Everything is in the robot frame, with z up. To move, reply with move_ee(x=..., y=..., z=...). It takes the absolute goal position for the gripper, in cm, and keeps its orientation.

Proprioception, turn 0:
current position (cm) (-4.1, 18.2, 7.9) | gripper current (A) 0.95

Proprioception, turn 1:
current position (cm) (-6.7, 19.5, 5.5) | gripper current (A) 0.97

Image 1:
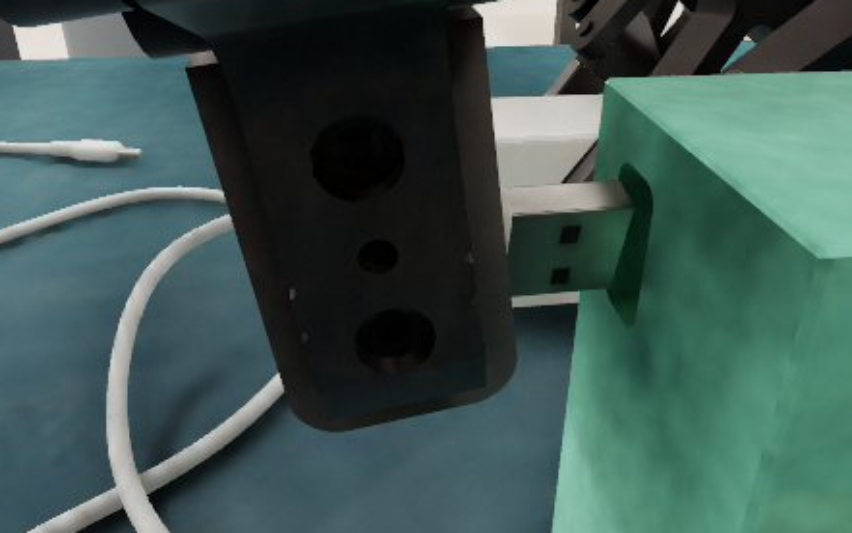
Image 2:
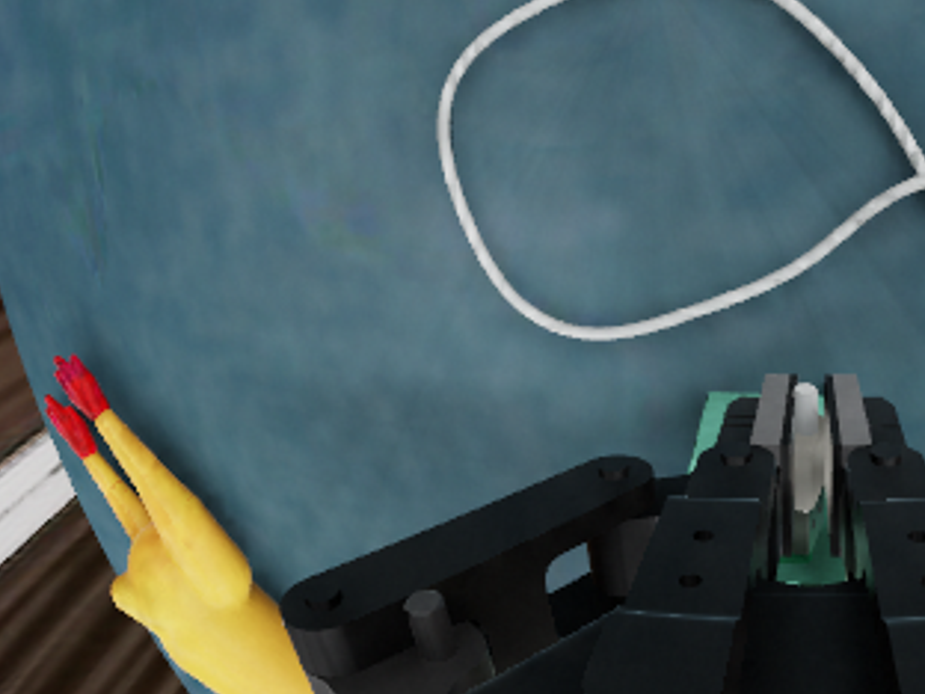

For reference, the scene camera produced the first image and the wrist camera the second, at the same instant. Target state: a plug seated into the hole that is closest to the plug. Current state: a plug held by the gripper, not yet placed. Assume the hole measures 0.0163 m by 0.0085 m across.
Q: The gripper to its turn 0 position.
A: move_ee(x=-4.1, y=18.2, z=7.9)
